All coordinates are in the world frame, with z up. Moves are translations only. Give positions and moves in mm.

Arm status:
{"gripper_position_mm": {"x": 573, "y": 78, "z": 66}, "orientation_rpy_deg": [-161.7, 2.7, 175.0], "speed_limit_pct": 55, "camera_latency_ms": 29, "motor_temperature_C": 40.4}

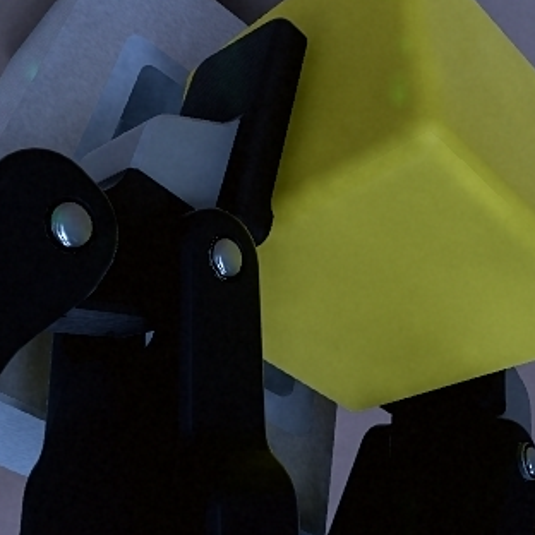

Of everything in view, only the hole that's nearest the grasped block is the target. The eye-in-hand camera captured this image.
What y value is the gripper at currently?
78 mm
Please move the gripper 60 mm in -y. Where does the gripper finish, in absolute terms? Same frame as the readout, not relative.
{"x": 573, "y": 18, "z": 66}
